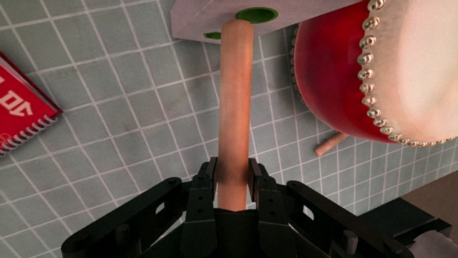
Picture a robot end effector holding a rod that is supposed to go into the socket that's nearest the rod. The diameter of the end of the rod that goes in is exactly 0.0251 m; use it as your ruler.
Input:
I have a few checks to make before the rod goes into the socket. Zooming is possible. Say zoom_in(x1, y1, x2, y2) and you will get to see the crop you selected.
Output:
zoom_in(130, 0, 310, 180)
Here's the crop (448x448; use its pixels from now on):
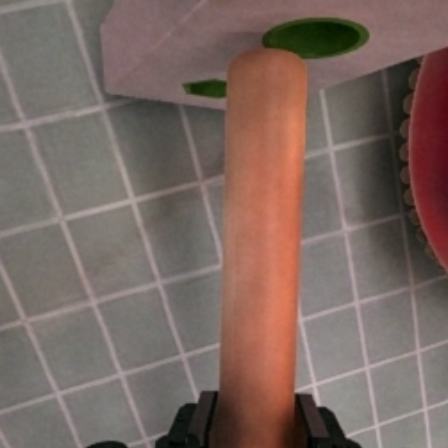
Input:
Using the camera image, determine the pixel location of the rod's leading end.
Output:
(267, 61)
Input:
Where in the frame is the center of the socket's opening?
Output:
(314, 40)
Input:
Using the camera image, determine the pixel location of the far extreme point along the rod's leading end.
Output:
(268, 76)
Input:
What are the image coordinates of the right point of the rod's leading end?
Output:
(305, 61)
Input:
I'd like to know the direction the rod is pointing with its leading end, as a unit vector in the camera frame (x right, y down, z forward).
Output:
[0.02, -0.98, -0.21]
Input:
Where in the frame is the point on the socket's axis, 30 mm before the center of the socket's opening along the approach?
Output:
(309, 146)
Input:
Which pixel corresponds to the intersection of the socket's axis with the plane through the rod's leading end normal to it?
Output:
(313, 63)
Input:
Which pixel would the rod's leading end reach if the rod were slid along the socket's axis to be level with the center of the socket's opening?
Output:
(267, 38)
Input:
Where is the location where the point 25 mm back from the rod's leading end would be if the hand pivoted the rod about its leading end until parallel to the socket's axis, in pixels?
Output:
(265, 149)
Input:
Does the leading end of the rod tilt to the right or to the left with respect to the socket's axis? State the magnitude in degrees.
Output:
0°
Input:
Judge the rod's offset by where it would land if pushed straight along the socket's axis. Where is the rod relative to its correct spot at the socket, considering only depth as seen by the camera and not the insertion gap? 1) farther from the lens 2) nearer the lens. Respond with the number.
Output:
2
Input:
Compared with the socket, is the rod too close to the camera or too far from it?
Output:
Too close
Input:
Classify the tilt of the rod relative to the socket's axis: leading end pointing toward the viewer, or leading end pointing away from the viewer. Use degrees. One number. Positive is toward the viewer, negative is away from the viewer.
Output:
-4
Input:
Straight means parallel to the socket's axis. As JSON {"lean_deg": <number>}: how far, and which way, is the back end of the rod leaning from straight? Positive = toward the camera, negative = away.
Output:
{"lean_deg": 4}
